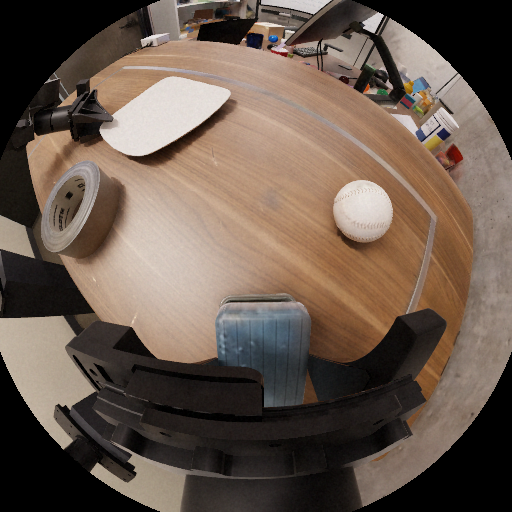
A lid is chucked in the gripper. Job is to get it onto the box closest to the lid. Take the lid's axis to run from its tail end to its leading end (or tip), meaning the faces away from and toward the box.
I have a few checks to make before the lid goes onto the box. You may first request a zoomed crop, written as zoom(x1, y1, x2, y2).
zoom(160, 270, 380, 490)
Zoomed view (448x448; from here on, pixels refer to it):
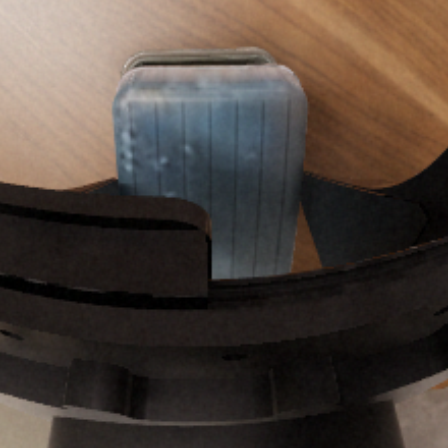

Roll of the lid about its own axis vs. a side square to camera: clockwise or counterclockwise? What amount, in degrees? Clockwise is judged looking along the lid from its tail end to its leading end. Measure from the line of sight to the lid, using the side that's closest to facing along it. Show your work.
Across its leading end, its midline runs from [123, 187] to [294, 184]
Square to the camera, that would run from [124, 190] to [294, 181]
So it's rolled about 2° clockwise
=> Clockwise, 2°

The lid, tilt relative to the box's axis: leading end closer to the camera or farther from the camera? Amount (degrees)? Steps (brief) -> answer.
If it were straight, the lid would be seen about 23° from end-on
It's seen about 32° from end-on
Its tail end leans 32 - 23 = 9° farther from the camera, so its leading end points closer to the camera
=> Closer, 9°

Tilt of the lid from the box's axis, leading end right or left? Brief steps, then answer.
Leading end at [209, 189]
20 mm back along its center line: [210, 213]
If it were straight, that would be at [215, 206]
The difference has a component of 6.5 px left
At about 2.47 px/mm, that's 6.5 / 2.47 = 2.6 mm
Its tail end leans asin(2.6 / 20) = 7° that way, so its leading end points right
=> Right

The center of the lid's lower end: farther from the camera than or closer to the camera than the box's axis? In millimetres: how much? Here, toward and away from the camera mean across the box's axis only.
Farther, 4.3 mm

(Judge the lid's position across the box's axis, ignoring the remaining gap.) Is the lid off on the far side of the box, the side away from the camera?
Yes

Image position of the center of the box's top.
[204, 171]

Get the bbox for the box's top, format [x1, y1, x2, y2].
[124, 52, 277, 268]

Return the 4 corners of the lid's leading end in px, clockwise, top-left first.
[115, 65], [301, 62], [283, 272], [134, 275]
